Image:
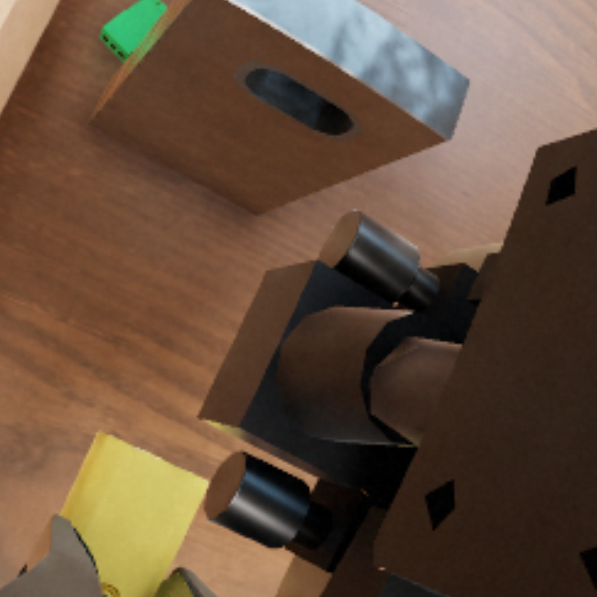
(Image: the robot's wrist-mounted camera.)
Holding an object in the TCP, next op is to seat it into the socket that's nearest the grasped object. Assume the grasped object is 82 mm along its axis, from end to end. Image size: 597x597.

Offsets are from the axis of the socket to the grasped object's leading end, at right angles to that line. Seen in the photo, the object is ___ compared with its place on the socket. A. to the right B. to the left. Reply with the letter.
A
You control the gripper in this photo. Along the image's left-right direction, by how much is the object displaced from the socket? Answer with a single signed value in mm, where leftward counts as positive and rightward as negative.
-1.9 mm
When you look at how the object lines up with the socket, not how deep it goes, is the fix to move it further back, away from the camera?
Yes
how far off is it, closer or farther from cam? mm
closer, 8.0 mm
